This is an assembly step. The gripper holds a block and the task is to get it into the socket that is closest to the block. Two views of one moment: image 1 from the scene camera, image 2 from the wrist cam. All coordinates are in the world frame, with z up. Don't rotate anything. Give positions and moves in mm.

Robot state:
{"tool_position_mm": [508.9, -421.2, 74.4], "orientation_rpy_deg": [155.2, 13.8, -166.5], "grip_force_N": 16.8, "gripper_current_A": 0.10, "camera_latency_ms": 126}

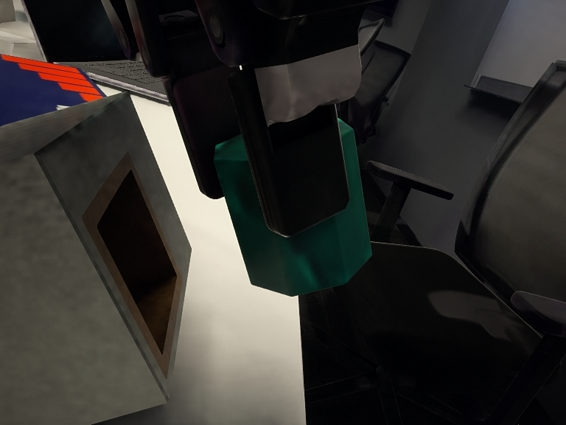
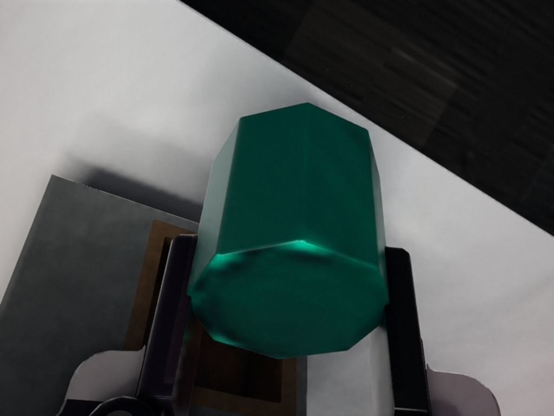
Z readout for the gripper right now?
74.4 mm

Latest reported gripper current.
0.10 A

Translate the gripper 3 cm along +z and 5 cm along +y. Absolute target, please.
[508.9, -371.2, 104.4]
